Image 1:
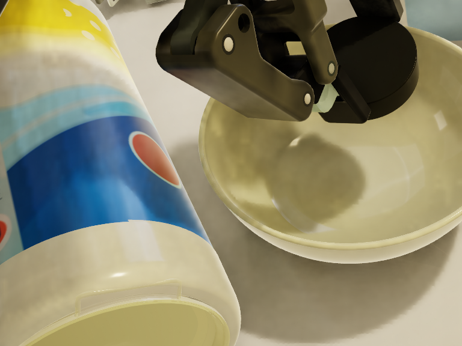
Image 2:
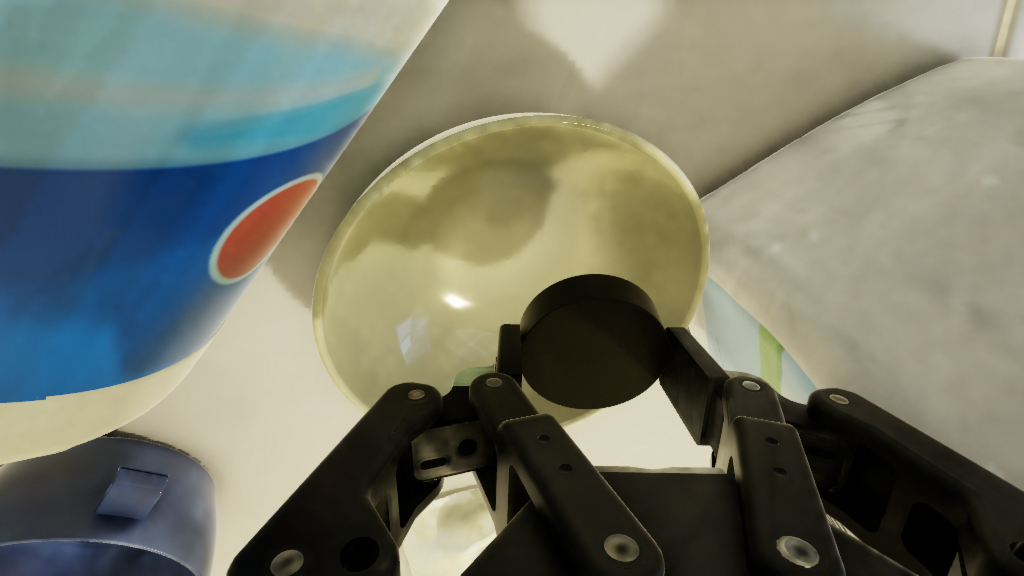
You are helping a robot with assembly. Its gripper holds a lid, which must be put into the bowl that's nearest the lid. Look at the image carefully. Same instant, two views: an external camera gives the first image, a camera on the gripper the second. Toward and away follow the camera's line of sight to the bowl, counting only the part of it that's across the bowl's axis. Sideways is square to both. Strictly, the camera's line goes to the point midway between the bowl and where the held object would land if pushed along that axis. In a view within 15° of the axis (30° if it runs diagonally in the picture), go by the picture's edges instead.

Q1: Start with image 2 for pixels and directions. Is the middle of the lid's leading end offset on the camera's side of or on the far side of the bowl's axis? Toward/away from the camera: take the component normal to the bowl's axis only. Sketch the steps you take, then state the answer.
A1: Image 2: leading end at [588, 331], bowl at [525, 318]
Image 1: leading end at [365, 76], bowl at [346, 118]
Let g be the gap along the axis, d the offset away from image 2's camera, and s the offset to the right in image 2
s ≈ 18.2 mm
In image 2 it looks 12.5 mm out along the axis: 0.68 g + 0.73 d - 0.06 s = 12.5
In image 1 it looks 10.1 mm across the axis (right is positive): 1.0 d = 10.1
Solving: g = 9.1 mm, d = 10.1 mm
So: far side
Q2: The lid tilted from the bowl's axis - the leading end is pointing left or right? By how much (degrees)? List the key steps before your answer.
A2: Leading end at [588, 331]
10 mm back along its center line: [592, 350]
If it were straight, that would be at [599, 351]
The difference has a component of 6.1 px left
At about 2.99 px/mm, that's 6.1 / 2.99 = 2.0 mm
Its tail end leans asin(2.0 / 10) = 12° that way, so its leading end points right
So: right, 12°
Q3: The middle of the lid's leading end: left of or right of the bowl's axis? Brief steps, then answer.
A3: Leading end at [588, 331], bowl at [525, 318]
Gap along the axis ≈ 8.8 mm
Pushed straight in, it lands at [579, 315]
Its miss has a component of 50.4 px right
Scale that way ≈ 2.77 px/mm
Offset = 50.4 / 2.77 = 18.2 mm
So: right
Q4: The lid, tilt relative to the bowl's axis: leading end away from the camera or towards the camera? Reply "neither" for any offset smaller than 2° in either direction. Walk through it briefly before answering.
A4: If it were straight, the lid would be seen about 47° from end-on
It's seen about 40° from end-on
Its tail end leans 47 - 40 = 7° towards the camera, so its leading end points away from the camera
So: away
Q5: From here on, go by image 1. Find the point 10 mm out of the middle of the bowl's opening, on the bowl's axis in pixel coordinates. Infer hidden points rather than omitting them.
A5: [344, 103]
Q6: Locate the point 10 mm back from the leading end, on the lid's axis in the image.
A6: [362, 63]
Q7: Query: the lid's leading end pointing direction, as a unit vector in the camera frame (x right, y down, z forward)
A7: [0.32, 0.43, 0.84]
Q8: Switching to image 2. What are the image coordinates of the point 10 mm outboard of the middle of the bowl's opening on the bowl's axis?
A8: [532, 337]
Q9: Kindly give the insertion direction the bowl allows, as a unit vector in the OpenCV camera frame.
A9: [-0.23, -0.58, 0.78]
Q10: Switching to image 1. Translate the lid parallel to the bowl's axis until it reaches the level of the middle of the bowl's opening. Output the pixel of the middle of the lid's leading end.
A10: [365, 89]
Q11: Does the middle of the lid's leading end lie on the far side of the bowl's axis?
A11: yes
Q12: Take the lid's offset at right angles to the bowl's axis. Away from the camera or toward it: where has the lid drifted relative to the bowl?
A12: Away from it
